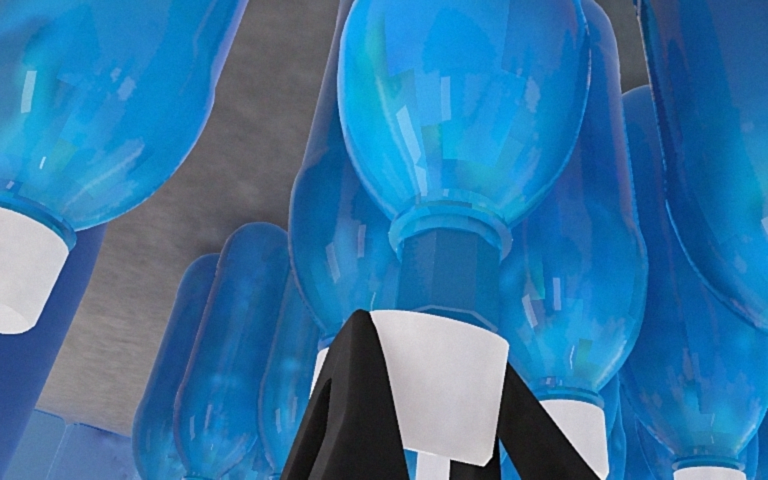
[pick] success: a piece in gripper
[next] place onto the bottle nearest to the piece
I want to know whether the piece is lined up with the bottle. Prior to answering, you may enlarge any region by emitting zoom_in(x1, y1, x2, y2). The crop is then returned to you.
zoom_in(240, 100, 620, 480)
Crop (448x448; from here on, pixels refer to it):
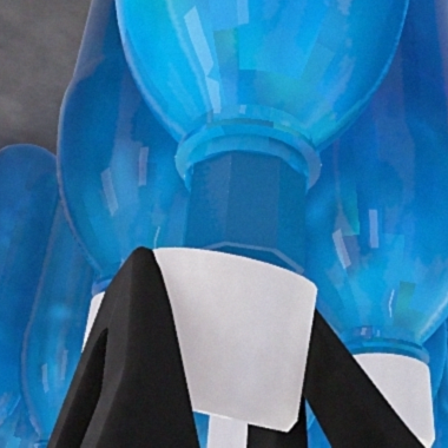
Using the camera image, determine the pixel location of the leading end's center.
(230, 273)
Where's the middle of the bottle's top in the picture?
(239, 271)
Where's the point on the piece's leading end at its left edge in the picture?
(147, 256)
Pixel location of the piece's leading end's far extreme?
(231, 289)
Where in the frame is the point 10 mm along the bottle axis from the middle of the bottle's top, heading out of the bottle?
(236, 319)
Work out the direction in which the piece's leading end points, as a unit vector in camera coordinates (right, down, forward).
[0.22, -0.92, 0.32]
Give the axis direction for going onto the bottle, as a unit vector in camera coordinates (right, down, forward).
[0.12, -0.83, 0.54]
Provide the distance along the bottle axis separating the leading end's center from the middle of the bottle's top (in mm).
6.7 mm
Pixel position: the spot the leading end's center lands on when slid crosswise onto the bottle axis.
(237, 303)
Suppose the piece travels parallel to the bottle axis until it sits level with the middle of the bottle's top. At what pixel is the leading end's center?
(233, 240)
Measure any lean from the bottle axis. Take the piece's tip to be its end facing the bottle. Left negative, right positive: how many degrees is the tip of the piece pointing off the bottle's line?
7°
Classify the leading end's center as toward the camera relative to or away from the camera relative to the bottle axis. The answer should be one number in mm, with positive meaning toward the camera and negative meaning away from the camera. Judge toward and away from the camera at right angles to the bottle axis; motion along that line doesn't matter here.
+13.2
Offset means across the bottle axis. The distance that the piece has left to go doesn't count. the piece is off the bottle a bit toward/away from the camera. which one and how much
toward, 13.2 mm
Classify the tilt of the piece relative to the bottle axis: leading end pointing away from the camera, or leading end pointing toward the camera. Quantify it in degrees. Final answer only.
Toward, 13 deg
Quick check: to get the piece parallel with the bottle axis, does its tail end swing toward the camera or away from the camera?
Toward
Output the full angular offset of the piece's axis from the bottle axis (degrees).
15 deg
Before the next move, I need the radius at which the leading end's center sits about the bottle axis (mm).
13.3 mm
